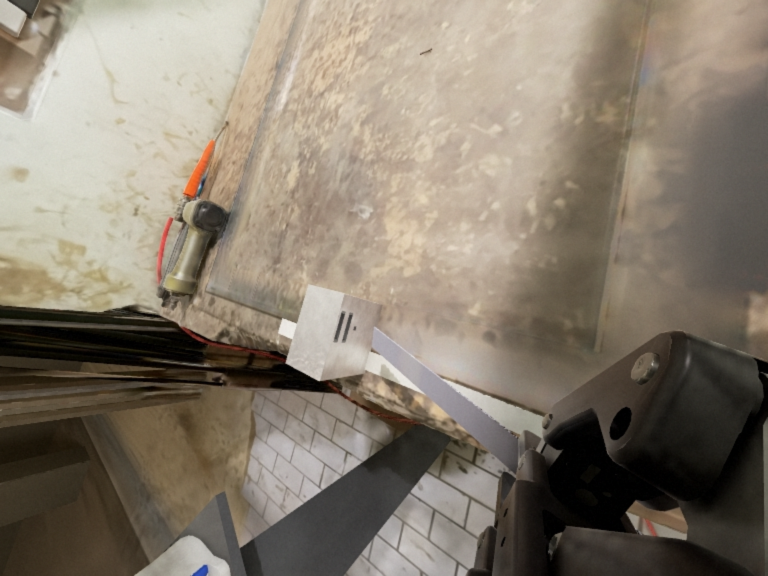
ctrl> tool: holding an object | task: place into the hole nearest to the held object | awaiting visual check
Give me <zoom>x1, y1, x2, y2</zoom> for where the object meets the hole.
<zoom>330, 280, 460, 410</zoom>
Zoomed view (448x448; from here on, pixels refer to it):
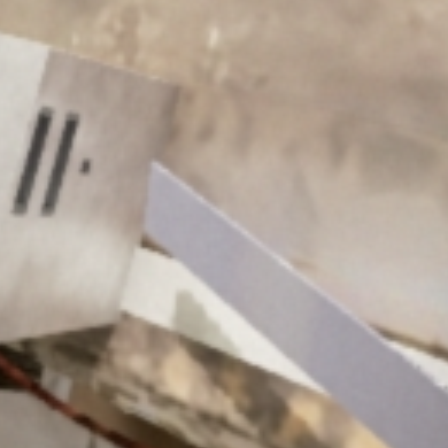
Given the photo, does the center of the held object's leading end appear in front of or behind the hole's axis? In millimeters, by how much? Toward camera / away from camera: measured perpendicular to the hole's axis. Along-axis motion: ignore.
0 mm
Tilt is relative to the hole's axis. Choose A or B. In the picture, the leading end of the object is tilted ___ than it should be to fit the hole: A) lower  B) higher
B
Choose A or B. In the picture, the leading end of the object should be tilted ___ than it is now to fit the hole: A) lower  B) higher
A
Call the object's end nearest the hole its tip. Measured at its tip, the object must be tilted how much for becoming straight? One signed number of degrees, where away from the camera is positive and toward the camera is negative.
-13°
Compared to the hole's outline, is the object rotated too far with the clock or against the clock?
against
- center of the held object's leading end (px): (149, 196)
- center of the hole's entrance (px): (60, 164)
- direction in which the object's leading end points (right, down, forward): [-0.61, -0.34, 0.72]
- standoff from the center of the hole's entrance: 29 mm
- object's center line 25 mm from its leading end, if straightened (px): (237, 226)
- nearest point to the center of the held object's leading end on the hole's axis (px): (149, 194)
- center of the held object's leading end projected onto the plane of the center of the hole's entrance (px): (59, 165)
